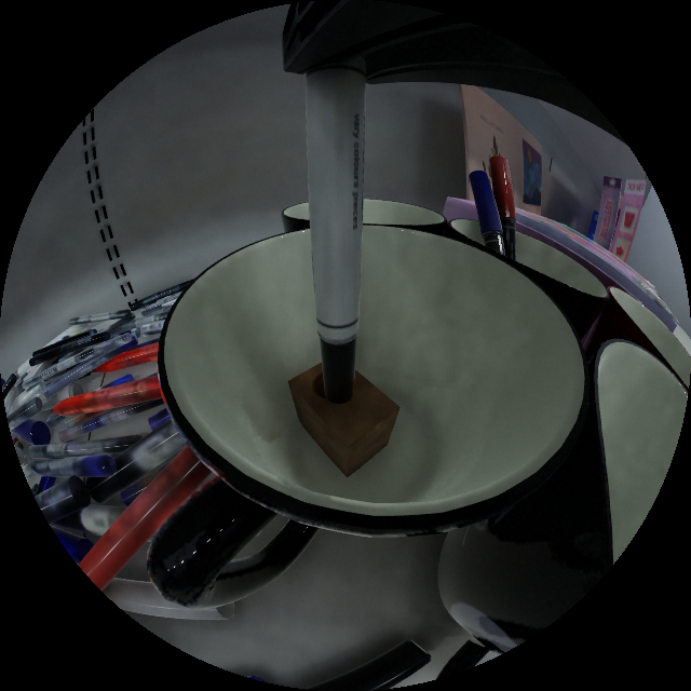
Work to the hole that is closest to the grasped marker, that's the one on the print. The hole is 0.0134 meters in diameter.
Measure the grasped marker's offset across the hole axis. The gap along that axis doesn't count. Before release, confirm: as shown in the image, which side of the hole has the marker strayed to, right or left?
Right
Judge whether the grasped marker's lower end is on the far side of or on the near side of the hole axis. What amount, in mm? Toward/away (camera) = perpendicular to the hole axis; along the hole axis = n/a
6.2 mm to the near side
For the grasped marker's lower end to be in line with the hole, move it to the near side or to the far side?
Far side
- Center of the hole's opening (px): (331, 384)
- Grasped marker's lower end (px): (339, 392)
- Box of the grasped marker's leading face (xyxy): [324, 381, 353, 404]
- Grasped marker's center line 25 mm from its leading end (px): (338, 337)
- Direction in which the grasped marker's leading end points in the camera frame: [0.00, 0.75, 0.67]
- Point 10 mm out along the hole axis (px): (330, 366)
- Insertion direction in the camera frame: [0.00, 0.75, 0.67]
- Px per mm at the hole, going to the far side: 2.1
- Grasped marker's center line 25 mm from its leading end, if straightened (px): (338, 337)
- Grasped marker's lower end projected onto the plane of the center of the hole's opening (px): (339, 397)
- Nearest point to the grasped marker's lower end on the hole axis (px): (331, 379)
